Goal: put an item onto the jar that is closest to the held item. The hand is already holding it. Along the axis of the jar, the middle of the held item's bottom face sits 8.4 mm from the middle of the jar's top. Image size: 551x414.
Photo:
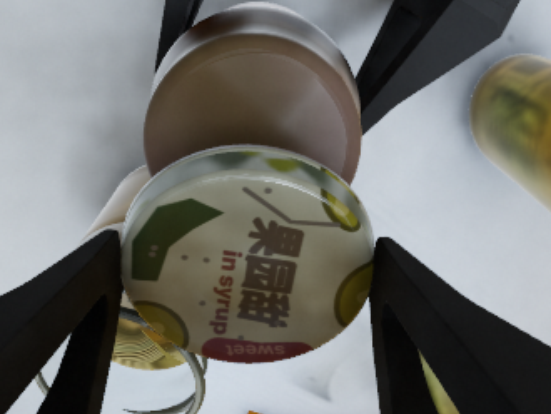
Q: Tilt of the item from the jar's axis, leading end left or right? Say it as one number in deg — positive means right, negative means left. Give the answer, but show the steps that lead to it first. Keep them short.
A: Leading end at (247, 256)
10 mm back along its center line: (246, 284)
If it were straight, that would be at (245, 278)
The difference has a component of 0.7 px right
At about 4.64 px/mm, that's 0.7 / 4.64 = 0.2 mm
Its tail end leans asin(0.2 / 10) = 1° that way, so its leading end points left
So: -1
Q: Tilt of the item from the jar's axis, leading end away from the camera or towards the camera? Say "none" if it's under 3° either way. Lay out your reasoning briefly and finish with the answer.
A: If it were straight, the item would be seen about 29° from end-on
It's seen about 38° from end-on
Its tail end leans 38 - 29 = 9° away from the camera, so its leading end points towards the camera
So: towards
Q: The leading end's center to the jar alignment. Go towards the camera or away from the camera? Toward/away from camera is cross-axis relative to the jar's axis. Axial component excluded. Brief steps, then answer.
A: Leading end at (247, 256), jar at (251, 150)
Gap along the axis ≈ 8.4 mm
Pushed straight on, it lands at (248, 239)
Its miss has a component of 89.6 px away from the camera
Scale that way ≈ 3.86 px/mm
Offset = 89.6 / 3.86 = 23.2 mm
So: towards
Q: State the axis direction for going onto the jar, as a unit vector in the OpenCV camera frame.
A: [0.07, -0.25, 0.96]
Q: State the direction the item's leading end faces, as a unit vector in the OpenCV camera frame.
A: [0.06, -0.40, 0.91]
